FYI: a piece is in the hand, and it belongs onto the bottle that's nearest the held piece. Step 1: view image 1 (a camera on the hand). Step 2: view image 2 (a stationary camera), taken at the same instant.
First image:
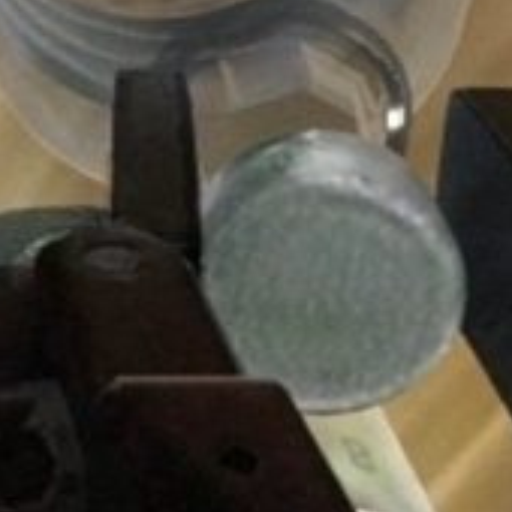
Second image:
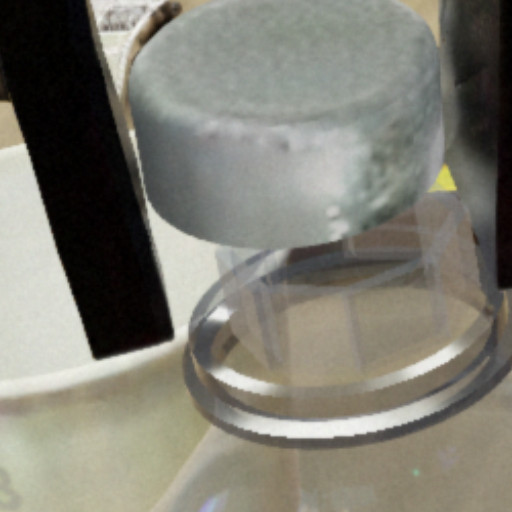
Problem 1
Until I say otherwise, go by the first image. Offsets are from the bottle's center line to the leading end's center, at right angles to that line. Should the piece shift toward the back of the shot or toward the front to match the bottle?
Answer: Toward the front

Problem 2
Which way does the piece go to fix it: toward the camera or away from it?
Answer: Toward the camera, 6.5 mm.

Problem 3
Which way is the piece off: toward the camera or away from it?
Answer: Away from the camera, 6.5 mm.

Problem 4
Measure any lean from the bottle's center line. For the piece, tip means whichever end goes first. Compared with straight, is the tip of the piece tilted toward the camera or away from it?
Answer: The tip is tilted 4.4° away from the camera.
